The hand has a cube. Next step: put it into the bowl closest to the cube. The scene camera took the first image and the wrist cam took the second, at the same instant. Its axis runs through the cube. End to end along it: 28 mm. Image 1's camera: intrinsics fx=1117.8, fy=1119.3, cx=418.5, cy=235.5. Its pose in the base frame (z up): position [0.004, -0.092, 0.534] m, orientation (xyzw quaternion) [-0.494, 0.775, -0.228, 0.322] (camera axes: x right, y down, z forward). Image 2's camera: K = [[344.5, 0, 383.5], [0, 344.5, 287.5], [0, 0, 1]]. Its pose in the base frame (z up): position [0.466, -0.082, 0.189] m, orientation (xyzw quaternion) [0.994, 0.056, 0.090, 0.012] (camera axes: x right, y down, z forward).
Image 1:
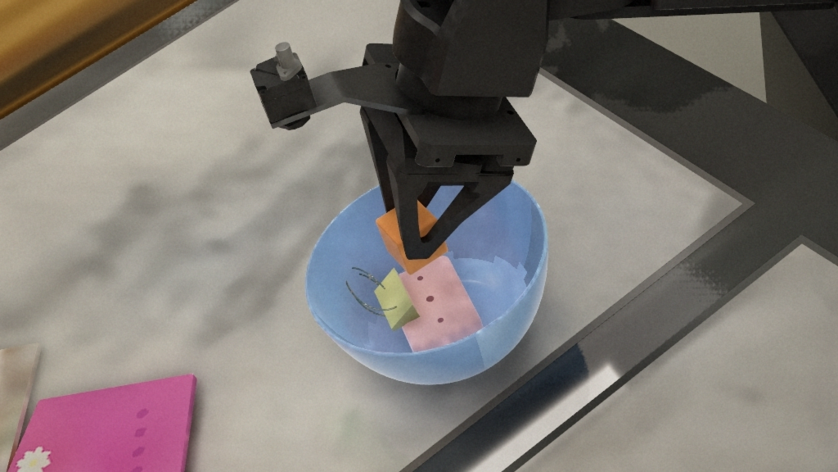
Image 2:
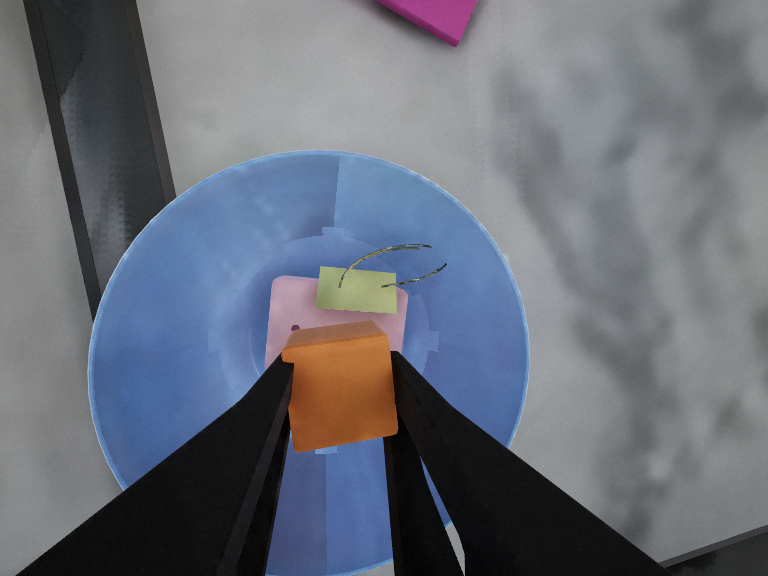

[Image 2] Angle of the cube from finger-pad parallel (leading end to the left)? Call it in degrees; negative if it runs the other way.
0
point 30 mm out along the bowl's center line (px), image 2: [337, 400]
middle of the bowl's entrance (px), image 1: [423, 253]
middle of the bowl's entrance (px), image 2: [333, 369]

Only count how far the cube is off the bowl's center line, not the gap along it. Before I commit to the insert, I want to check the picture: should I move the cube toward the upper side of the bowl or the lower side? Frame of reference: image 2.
Move it toward the lower side in the picture.

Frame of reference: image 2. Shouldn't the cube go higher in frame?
No
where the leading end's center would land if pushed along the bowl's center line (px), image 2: [337, 363]
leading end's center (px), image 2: [338, 364]
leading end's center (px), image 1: [418, 251]
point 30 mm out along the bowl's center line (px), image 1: [408, 219]
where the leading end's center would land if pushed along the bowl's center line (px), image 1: [419, 253]
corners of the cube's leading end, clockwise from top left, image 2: [290, 329], [374, 318], [382, 398], [301, 411]
